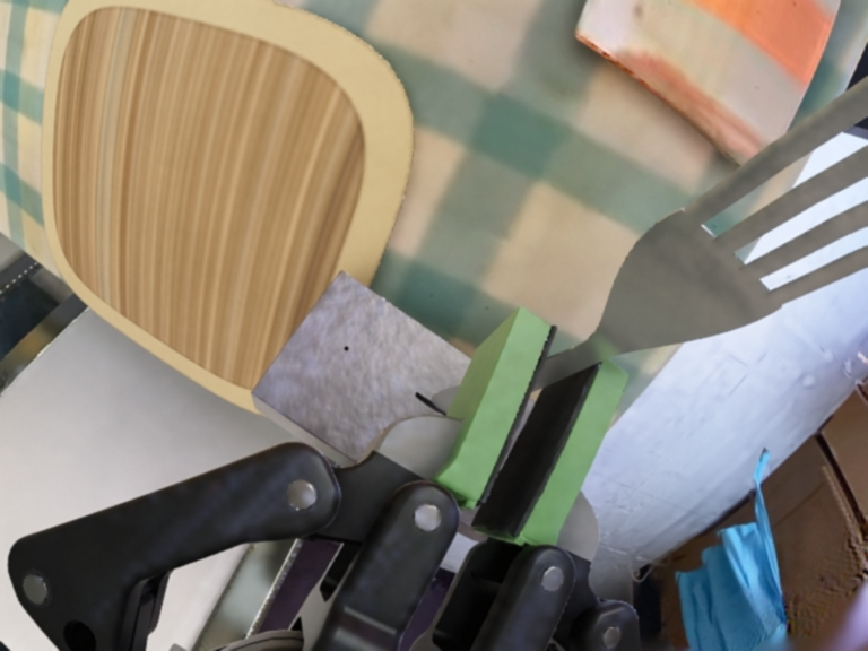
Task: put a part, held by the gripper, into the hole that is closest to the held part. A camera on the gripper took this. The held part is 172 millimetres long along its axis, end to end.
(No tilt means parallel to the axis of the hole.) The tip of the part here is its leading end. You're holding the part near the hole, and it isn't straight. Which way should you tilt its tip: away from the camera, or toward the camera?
toward
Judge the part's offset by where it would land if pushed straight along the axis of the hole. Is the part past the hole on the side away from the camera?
Yes
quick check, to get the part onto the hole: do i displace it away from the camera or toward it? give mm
toward the camera, 1.9 mm
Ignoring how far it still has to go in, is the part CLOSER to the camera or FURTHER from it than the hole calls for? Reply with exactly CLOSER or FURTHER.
FURTHER
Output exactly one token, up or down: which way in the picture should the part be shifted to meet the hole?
up
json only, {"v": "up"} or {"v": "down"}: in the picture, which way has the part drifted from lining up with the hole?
{"v": "down"}
